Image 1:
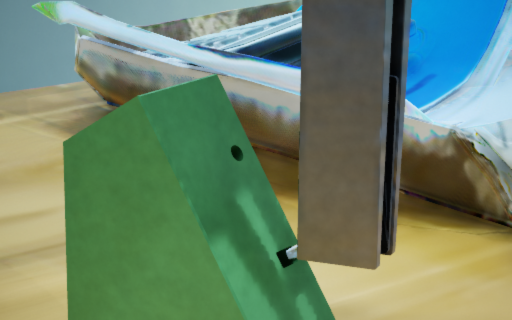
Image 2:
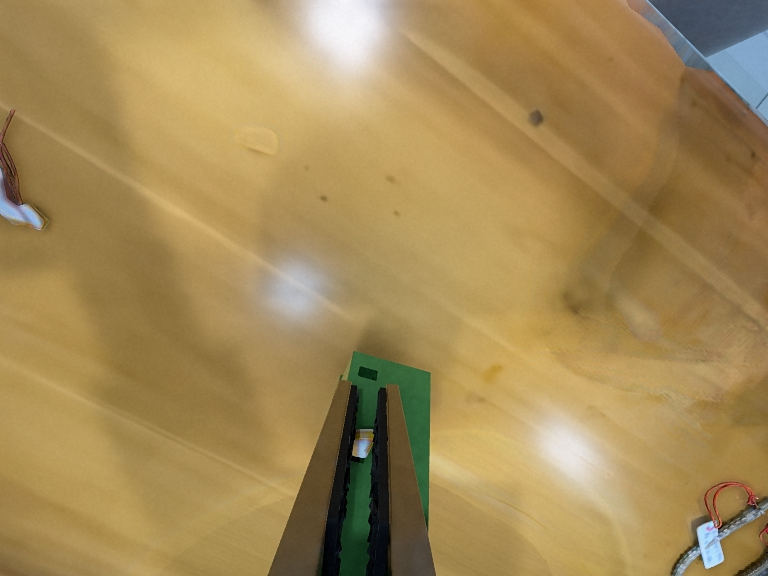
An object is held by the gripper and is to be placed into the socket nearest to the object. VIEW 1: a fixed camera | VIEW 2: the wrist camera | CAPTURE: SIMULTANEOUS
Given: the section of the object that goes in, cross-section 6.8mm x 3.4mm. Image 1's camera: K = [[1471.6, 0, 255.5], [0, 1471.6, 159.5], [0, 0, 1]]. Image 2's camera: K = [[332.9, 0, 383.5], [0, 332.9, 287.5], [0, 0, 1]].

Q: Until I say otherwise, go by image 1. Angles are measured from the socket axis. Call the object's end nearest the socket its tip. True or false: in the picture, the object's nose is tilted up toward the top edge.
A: True
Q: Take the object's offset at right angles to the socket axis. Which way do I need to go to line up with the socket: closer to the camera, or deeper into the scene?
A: Deeper into the scene.
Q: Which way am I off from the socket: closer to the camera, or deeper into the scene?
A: Closer to the camera.
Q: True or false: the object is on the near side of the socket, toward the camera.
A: True
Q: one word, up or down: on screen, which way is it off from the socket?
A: up
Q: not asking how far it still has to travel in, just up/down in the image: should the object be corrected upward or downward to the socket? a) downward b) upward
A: a
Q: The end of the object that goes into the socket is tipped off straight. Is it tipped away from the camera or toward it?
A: toward
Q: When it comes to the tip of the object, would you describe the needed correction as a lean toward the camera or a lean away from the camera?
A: Away
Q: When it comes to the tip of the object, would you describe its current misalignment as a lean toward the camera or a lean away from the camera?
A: Toward
